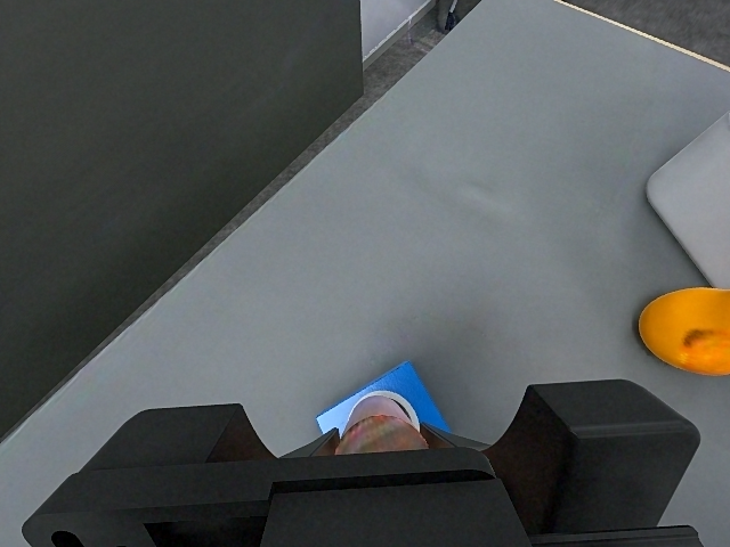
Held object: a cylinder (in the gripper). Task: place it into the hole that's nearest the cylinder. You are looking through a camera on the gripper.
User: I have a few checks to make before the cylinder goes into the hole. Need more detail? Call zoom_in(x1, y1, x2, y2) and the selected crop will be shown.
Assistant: zoom_in(320, 350, 470, 500)
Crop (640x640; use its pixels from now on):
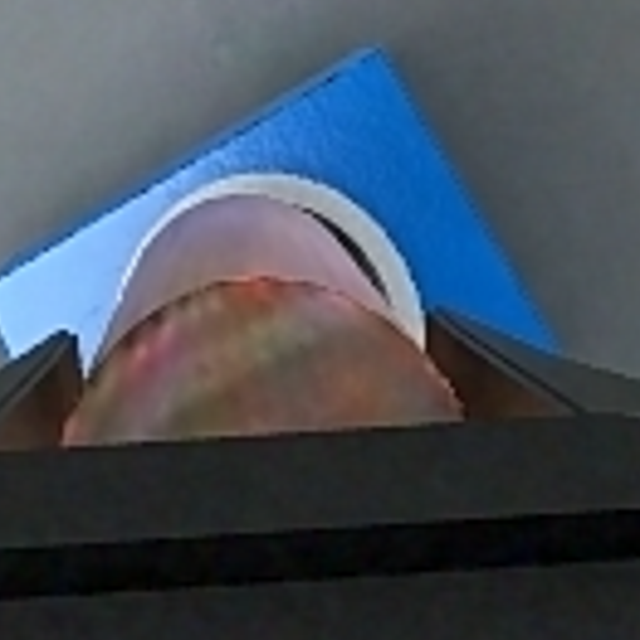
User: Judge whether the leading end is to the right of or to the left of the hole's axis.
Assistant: left
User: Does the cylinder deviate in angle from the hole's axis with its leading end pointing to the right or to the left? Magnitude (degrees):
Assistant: left, 1°
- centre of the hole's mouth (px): [268, 340]
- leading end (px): [245, 329]
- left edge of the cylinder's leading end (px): [119, 328]
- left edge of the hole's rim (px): [140, 339]
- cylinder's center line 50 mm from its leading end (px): [254, 404]
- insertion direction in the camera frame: [0.03, 0.32, 0.95]
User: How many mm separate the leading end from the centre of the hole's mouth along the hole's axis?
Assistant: Unclear when looking along the axis: probably 0 to 15 mm. A look from the side would settle it.
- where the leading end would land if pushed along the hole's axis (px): [244, 327]
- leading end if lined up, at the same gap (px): [269, 343]
